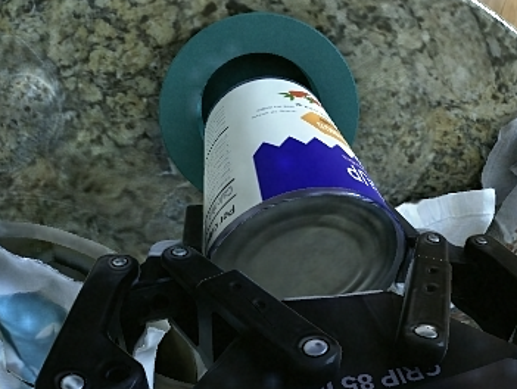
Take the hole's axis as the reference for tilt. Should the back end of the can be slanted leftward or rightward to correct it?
It should be slanted leftward.
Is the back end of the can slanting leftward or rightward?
It slants rightward.
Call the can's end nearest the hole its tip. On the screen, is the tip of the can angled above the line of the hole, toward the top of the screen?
Yes
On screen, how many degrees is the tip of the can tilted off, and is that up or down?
12°, up
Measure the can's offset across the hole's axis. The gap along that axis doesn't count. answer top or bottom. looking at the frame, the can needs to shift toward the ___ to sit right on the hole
top
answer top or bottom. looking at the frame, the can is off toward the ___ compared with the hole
bottom
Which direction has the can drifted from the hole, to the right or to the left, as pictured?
It has drifted to the right.
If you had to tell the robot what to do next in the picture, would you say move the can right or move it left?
I'd say move it left.
